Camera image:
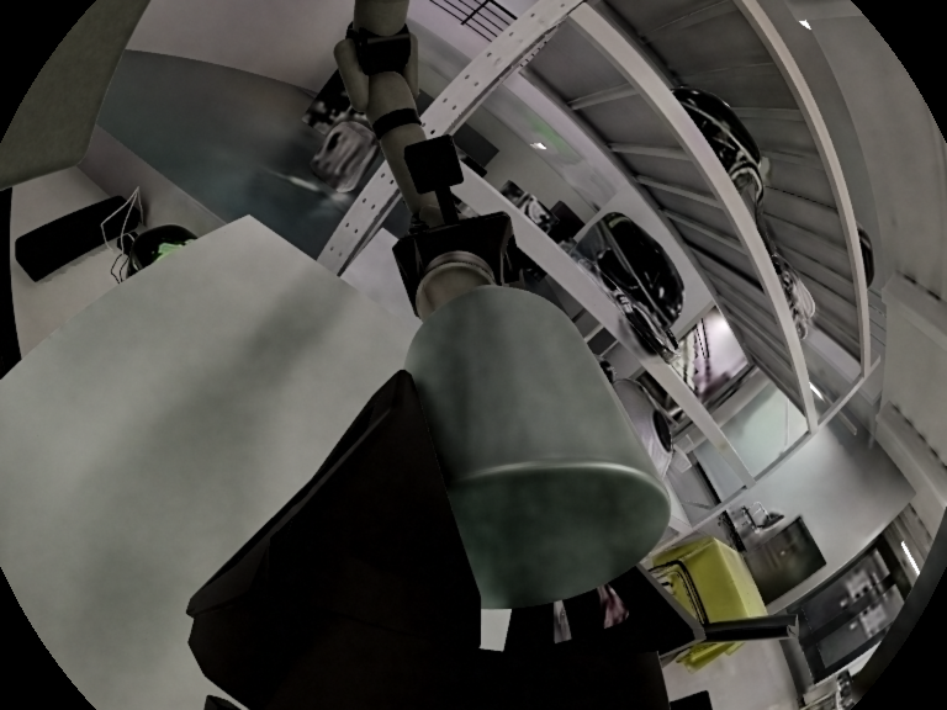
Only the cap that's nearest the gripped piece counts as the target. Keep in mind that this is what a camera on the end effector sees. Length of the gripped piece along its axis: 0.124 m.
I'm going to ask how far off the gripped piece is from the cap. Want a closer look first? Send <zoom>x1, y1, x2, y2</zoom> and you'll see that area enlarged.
<zoom>190, 90, 730, 630</zoom>
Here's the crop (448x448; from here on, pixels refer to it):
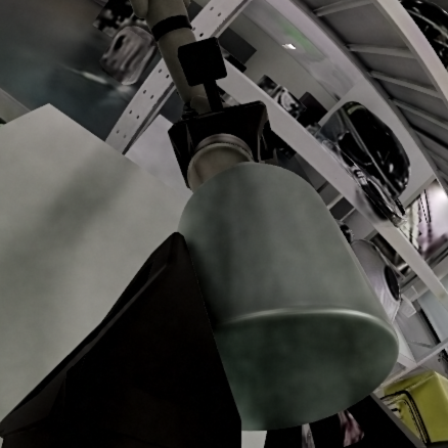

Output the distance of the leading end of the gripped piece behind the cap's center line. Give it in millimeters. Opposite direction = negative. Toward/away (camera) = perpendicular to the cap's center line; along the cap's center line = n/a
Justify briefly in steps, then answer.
Leading end at [247, 194], cap at [222, 176]
Gap along the axis ≈ 40.3 mm
Pushed straight in, it lands at [244, 169]
Its miss has a component of 6.0 px toward the viewer
Scale that way ≈ 1.27 px/mm
Offset = 6.0 / 1.27 = 4.7 mm
Answer: -4.7

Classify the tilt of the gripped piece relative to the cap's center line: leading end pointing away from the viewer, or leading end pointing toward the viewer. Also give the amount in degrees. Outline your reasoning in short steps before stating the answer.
If it were straight, the gripped piece would be seen about 27° from end-on
It's seen about 26° from end-on
Its rear end leans 27 - 26 = 1° toward the viewer, so its leading end points away from the viewer
Answer: Away, 1°

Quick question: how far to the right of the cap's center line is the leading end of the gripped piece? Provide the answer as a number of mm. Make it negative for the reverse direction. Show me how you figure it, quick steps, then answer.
Leading end at [247, 194], cap at [222, 176]
Gap along the axis ≈ 40.3 mm
Pushed straight in, it lands at [244, 169]
Its miss has a component of 23.0 px to the right
Scale that way ≈ 1.37 px/mm
Offset = 23.0 / 1.37 = 16.8 mm
Answer: 16.8

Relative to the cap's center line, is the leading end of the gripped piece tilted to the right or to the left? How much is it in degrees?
Left, 1°

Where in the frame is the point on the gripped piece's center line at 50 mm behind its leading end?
[255, 242]

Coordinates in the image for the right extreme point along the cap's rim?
[254, 175]

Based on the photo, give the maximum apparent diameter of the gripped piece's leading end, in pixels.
69 px

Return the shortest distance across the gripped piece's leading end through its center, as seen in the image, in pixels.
62 px

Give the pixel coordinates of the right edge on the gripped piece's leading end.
[282, 193]

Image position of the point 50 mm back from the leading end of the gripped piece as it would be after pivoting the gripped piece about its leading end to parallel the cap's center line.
[253, 242]

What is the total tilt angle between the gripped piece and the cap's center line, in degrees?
1°
